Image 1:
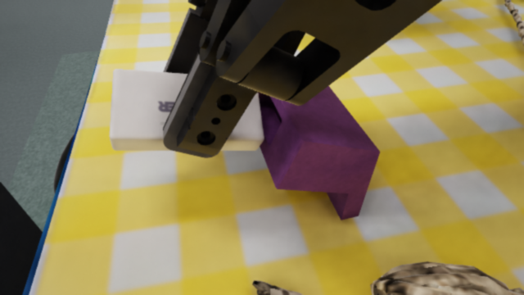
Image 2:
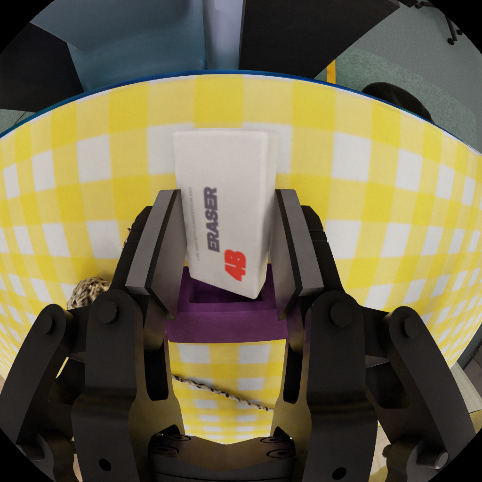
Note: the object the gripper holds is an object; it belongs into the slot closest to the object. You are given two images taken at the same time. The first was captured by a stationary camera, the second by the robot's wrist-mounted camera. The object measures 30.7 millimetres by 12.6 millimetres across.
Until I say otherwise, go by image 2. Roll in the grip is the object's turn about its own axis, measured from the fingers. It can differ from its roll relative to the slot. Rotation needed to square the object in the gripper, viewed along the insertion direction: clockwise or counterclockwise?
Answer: Counterclockwise
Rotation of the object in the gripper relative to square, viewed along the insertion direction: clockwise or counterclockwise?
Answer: Clockwise
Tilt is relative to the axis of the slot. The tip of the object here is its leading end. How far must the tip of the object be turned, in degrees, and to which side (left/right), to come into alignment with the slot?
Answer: 2 degrees, right
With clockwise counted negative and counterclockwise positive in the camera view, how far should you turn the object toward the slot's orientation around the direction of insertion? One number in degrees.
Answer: +27°
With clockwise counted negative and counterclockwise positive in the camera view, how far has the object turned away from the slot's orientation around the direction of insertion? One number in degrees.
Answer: -27°
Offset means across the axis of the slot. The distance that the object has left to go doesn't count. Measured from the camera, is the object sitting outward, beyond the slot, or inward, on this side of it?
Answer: Outward
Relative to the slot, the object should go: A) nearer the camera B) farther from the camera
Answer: A
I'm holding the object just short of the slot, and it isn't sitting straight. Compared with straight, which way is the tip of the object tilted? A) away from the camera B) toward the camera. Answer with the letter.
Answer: B
